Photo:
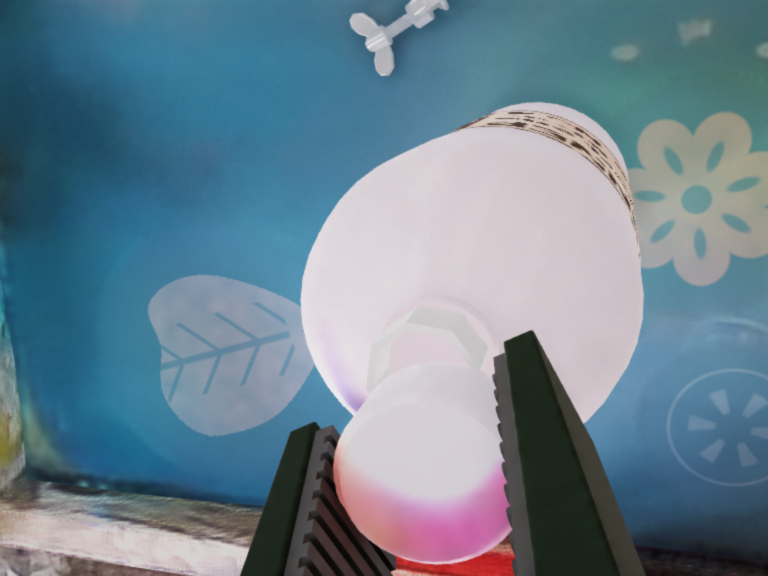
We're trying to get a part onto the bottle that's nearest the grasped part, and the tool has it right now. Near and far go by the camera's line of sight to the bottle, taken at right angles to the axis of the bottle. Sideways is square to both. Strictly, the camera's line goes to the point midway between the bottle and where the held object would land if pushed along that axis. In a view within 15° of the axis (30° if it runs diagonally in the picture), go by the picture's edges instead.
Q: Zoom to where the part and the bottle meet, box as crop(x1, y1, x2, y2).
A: crop(300, 206, 670, 576)
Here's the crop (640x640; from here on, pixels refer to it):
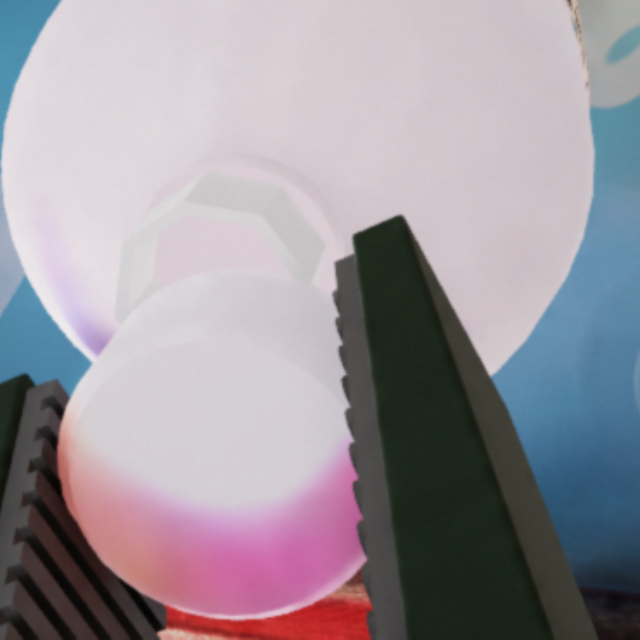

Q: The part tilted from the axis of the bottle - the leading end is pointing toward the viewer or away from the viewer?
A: Away

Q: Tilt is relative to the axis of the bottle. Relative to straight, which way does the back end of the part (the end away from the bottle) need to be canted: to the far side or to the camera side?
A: Far side

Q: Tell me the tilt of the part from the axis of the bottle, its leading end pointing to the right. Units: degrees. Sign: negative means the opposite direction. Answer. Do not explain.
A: 0
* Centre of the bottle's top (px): [210, 298]
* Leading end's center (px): [246, 408]
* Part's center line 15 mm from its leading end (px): [219, 474]
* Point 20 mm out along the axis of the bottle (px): [167, 372]
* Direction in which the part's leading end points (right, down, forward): [0.21, -0.18, 0.96]
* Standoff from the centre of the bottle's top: 24.9 mm
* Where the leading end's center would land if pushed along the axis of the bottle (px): [288, 309]
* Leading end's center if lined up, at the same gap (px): [155, 394]
